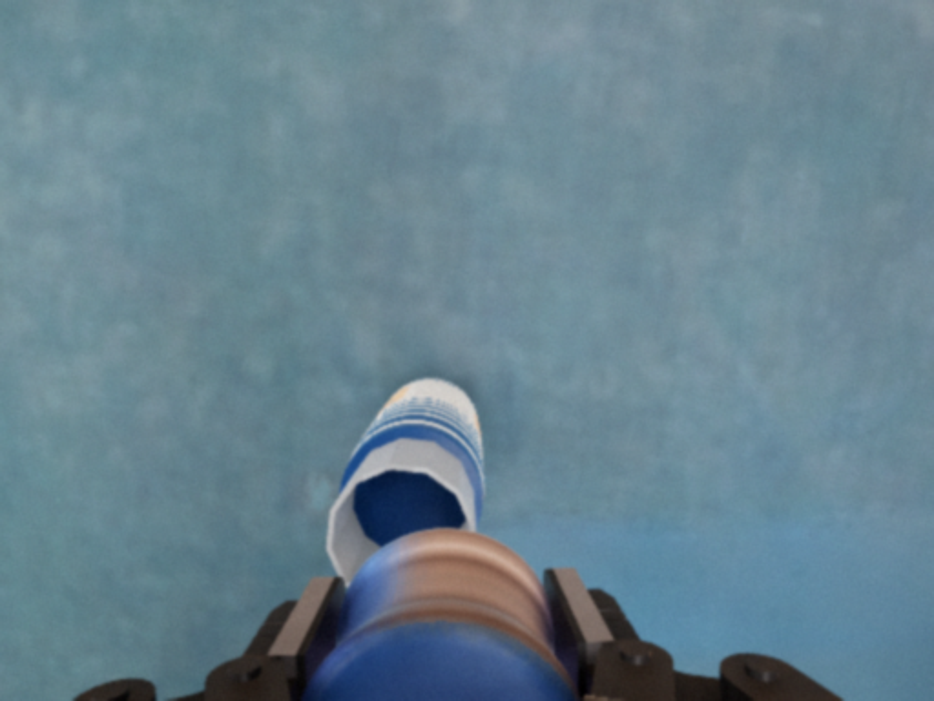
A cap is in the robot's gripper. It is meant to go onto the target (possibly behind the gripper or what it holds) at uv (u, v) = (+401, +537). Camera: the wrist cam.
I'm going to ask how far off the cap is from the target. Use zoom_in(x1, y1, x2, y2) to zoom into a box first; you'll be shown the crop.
zoom_in(270, 301, 670, 701)
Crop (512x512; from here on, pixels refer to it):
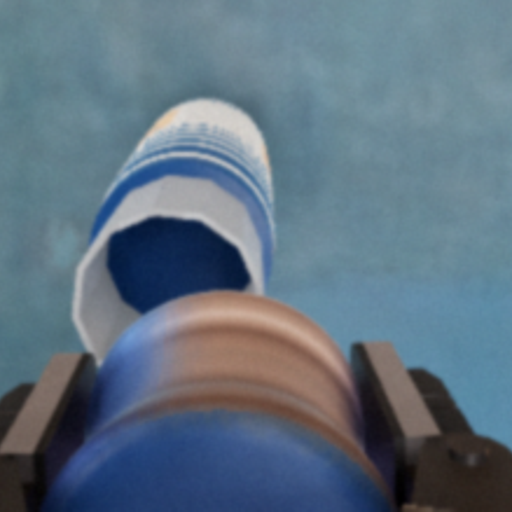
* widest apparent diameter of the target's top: 193 px
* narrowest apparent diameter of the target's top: 185 px
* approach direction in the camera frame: [-0.01, -0.07, 1.00]
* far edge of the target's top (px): [154, 395]
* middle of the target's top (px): [168, 303]
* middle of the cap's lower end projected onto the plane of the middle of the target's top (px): [229, 342]
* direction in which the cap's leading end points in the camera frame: [-0.01, -0.15, 0.99]
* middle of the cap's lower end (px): [225, 419]
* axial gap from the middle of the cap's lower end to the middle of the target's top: 33.0 mm
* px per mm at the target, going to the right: 4.8
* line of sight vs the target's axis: 21°

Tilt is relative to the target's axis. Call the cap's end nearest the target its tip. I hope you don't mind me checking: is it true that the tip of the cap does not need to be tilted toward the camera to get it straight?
Yes

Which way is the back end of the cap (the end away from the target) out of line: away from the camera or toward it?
Away from the camera
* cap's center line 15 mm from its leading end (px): [223, 475]

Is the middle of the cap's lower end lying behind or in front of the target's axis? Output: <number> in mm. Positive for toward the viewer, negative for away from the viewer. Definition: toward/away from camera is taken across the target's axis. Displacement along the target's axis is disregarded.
-6.5

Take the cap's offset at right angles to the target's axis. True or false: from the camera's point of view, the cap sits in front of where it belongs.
False
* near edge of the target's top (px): [181, 208]
